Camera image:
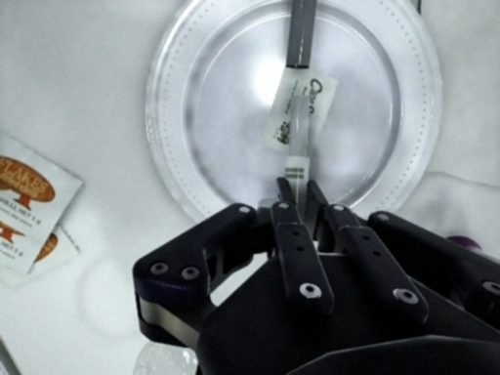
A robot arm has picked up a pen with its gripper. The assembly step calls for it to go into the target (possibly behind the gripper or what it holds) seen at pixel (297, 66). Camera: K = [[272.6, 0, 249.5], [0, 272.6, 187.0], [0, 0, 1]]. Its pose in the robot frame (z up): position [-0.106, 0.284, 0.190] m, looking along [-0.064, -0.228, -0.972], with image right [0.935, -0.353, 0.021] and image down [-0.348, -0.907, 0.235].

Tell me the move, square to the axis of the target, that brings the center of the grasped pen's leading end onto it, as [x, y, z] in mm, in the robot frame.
[-2.7, 1.5, -4.4]

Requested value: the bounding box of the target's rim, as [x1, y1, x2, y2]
[285, 64, 309, 68]

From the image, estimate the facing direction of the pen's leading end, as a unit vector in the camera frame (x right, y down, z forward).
[0.05, -1.00, -0.02]

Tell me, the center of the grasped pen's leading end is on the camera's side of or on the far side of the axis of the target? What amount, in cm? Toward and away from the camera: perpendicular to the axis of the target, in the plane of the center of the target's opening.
Unclear from this view: somewhere between 0.60 cm to the camera's side and 1.00 cm to the far side. A closer look or another angle would help.

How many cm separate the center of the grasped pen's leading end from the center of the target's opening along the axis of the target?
1.77 cm

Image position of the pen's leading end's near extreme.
[300, 94]

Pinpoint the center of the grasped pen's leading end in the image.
[300, 97]

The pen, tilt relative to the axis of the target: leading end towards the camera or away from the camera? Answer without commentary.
Away

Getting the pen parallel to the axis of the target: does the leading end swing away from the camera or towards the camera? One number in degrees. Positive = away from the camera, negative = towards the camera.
-14.7

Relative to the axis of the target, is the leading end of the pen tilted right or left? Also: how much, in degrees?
Left, 3.4°

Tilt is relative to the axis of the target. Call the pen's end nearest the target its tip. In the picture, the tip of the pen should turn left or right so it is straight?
right

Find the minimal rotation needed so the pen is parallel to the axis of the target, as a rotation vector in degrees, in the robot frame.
[14, -6, -1]

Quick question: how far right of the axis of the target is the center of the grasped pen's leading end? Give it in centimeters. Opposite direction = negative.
0.38

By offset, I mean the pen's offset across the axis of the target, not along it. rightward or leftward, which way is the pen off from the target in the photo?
rightward

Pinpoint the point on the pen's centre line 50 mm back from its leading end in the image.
[296, 180]

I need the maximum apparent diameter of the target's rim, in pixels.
23 px

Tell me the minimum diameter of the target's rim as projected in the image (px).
4 px

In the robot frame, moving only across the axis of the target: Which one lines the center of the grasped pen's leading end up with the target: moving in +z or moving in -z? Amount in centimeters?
Hard to tell from this view: somewhere between 0.70 cm -z and 0.40 cm +z. I'd look again from closer, or from another side.

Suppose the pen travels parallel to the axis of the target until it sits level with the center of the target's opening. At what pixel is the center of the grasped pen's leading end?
[304, 66]

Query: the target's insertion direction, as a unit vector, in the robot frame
[0.42, 0.91, 0.04]

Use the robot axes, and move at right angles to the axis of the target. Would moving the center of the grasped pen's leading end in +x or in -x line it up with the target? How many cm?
-x, 0.27 cm

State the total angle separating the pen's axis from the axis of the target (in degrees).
15.1°
